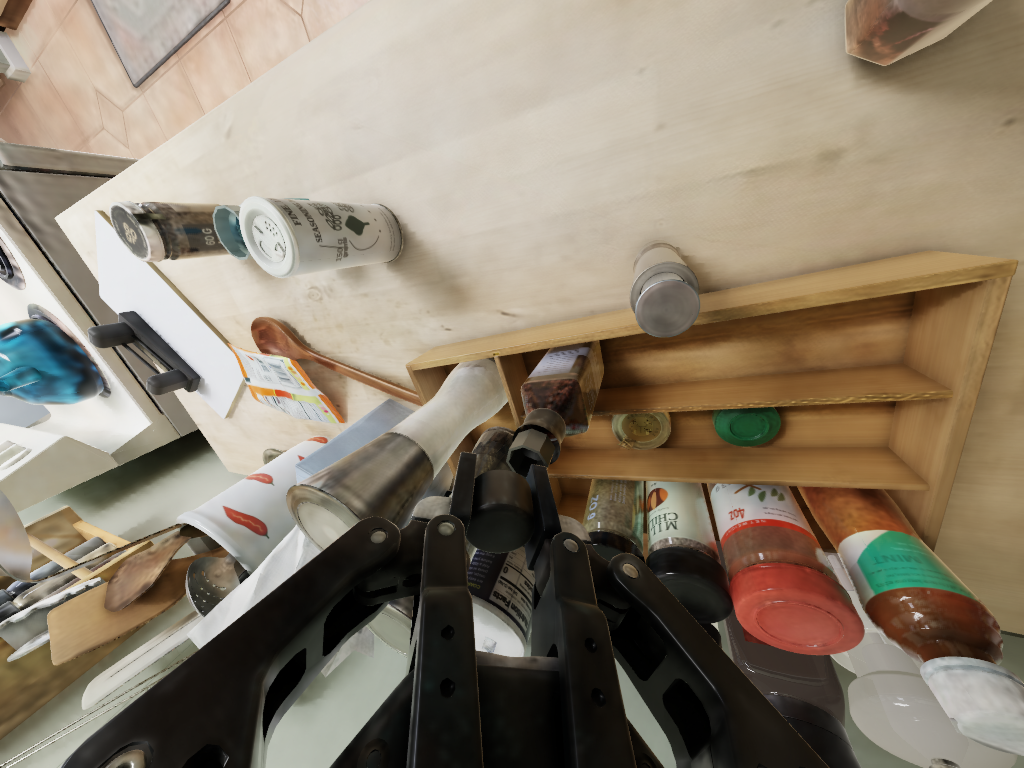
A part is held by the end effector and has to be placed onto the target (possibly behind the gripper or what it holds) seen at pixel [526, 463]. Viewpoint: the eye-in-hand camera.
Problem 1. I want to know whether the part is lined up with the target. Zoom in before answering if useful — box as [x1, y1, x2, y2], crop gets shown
[440, 400, 590, 550]
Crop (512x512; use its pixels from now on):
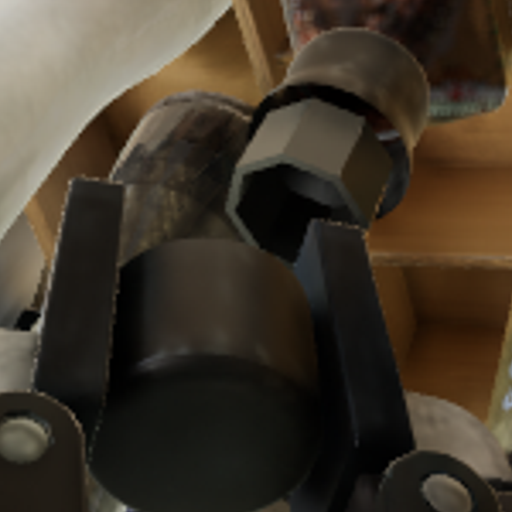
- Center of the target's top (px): (295,216)
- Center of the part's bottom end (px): (203,318)
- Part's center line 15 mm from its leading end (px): (202,422)
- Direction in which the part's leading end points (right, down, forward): [-0.03, -0.46, 0.89]
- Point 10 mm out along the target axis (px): (271,264)
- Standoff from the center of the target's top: 25 mm
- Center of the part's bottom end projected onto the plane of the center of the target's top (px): (270,193)

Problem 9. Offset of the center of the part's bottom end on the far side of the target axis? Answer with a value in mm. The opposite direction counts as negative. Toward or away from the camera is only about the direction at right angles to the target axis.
-2

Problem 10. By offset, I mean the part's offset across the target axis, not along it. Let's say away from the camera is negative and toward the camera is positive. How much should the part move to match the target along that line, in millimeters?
-2 mm

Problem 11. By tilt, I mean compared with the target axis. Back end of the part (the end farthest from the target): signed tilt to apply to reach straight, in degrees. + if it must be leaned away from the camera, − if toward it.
8°

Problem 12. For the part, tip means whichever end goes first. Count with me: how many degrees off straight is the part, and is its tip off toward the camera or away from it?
8 degrees, away from the camera.

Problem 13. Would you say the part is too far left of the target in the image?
Yes
